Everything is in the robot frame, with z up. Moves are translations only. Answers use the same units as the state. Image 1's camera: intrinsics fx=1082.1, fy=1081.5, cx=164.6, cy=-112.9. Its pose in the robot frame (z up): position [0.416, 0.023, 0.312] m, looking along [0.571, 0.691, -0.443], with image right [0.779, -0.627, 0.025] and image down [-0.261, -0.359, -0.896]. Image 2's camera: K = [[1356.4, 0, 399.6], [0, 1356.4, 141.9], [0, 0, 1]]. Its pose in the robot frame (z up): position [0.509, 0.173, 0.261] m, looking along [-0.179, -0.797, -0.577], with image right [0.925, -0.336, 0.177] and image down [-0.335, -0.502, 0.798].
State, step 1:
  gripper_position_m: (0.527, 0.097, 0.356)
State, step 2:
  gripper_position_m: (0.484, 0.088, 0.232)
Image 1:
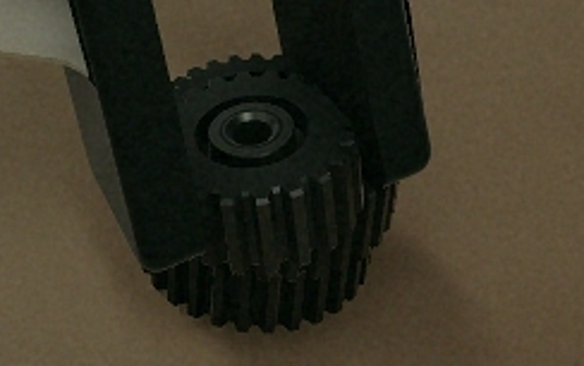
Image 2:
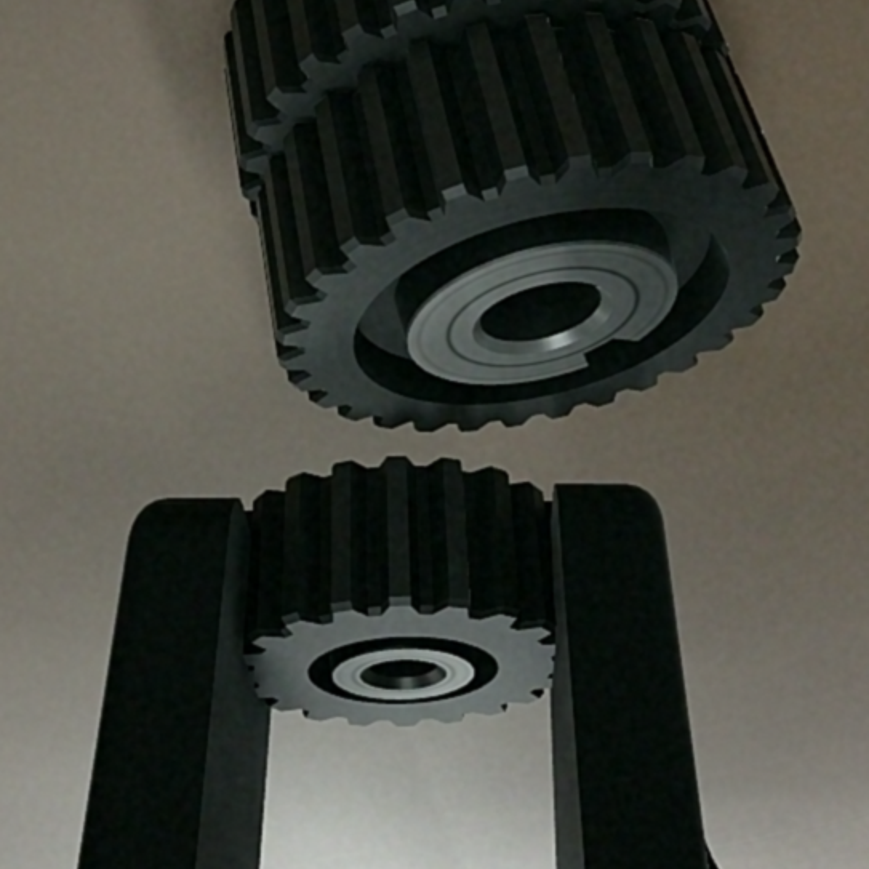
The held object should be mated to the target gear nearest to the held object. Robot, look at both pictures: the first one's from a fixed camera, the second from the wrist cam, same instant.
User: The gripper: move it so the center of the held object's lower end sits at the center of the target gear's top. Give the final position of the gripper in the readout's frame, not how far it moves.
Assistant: (0.499, 0.101, 0.227)
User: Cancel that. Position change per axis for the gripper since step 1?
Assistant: (-0.043, -0.009, -0.124)
